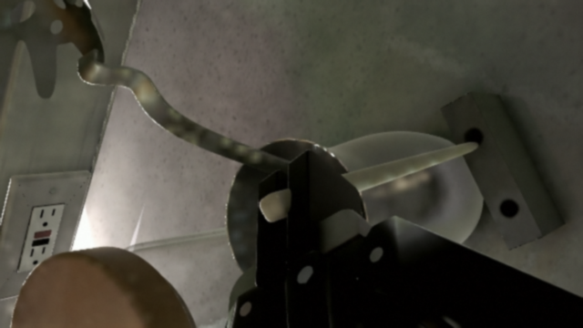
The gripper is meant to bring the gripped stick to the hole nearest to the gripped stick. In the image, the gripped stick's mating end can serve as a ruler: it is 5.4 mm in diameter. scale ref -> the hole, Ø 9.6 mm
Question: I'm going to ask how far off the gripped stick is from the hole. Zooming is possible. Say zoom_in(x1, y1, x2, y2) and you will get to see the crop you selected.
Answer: zoom_in(430, 100, 530, 200)
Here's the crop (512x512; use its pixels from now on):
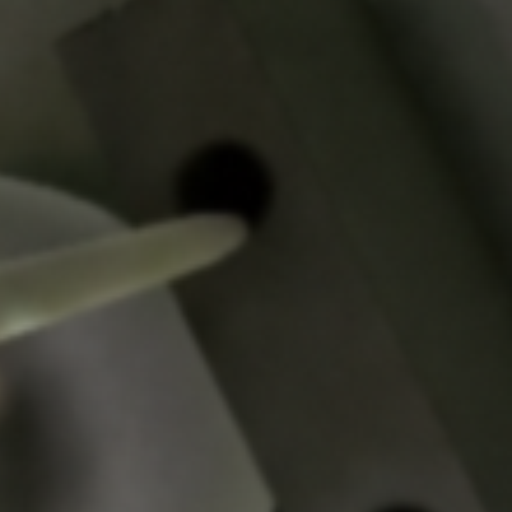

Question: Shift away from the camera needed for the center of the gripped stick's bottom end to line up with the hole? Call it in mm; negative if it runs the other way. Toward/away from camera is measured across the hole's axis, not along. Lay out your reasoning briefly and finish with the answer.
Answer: Leading end at (236, 229), hole at (223, 189)
Gap along the axis ≈ 2.3 mm
Pushed straight in, it lands at (243, 228)
Its miss has a component of 17.6 px toward the camera
Scale that way ≈ 9.05 px/mm
Offset = 17.6 / 9.05 = 1.9 mm
=> 1.9

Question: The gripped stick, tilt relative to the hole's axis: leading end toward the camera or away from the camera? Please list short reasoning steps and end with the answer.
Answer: Leading end at (236, 229)
50 mm back along its center line: (124, 263)
If it were straight, that would be at (62, 243)
The difference has a component of 59.2 px toward the camera
At about 10.09 px/mm, that's 59.2 / 10.09 = 5.9 mm
Its rear end leans asin(5.9 / 50) = 7° that way, so its leading end points away from the camera
=> away

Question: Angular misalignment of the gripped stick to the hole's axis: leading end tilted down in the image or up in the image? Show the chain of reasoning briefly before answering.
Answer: Leading end at (236, 229)
50 mm back along its center line: (124, 263)
If it were straight, that would be at (62, 243)
The difference has a component of 23.9 px down in the image
At about 10.51 px/mm, that's 23.9 / 10.51 = 2.3 mm
Its rear end leans asin(2.3 / 50) = 3° that way, so its leading end points up in the image
=> up

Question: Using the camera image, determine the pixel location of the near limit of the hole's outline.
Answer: (268, 186)

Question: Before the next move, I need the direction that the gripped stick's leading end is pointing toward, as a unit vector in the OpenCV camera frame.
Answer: [0.47, -0.09, 0.88]

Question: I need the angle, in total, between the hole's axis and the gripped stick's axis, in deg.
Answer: 7°
